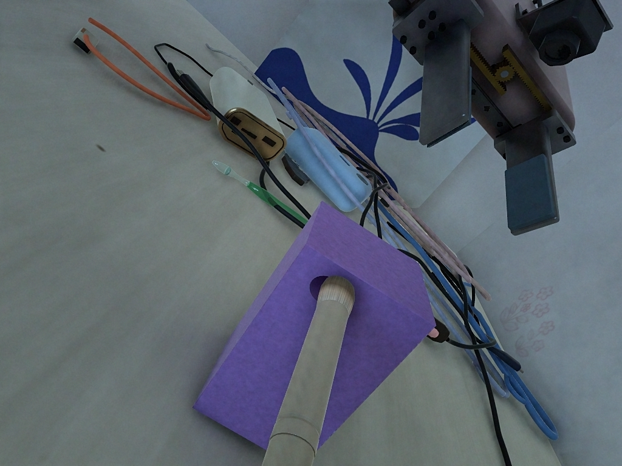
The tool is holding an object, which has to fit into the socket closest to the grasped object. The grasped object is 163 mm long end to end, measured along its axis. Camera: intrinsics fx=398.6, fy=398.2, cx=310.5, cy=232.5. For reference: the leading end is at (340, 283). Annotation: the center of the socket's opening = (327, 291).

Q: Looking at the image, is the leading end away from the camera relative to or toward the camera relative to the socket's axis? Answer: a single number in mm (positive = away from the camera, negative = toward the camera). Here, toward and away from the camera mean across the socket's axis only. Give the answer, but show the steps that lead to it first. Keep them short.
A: Leading end at (340, 283), socket at (327, 291)
Gap along the axis ≈ 0.9 mm
Pushed straight in, it lands at (340, 282)
Its miss has a component of 10.8 px toward the camera
Scale that way ≈ 3.02 px/mm
Offset = 10.8 / 3.02 = 3.6 mm
Final answer: -3.6
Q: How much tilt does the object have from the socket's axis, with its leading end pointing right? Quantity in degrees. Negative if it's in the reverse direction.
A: 5
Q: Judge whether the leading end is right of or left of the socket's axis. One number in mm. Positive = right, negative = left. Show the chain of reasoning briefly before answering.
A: Leading end at (340, 283), socket at (327, 291)
Gap along the axis ≈ 0.9 mm
Pushed straight in, it lands at (340, 282)
Its miss has a component of 12.2 px right
Scale that way ≈ 3.45 px/mm
Offset = 12.2 / 3.45 = 3.5 mm
Final answer: 3.5
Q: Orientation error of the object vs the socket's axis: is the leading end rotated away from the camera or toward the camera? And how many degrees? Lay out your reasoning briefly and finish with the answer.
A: If it were straight, the object would be seen about 29° from end-on
It's seen about 37° from end-on
Its tail end leans 37 - 29 = 8° away from the camera, so its leading end points toward the camera
Final answer: Toward, 8 deg
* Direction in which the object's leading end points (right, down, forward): [0.23, -0.47, 0.85]
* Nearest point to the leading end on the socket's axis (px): (326, 292)
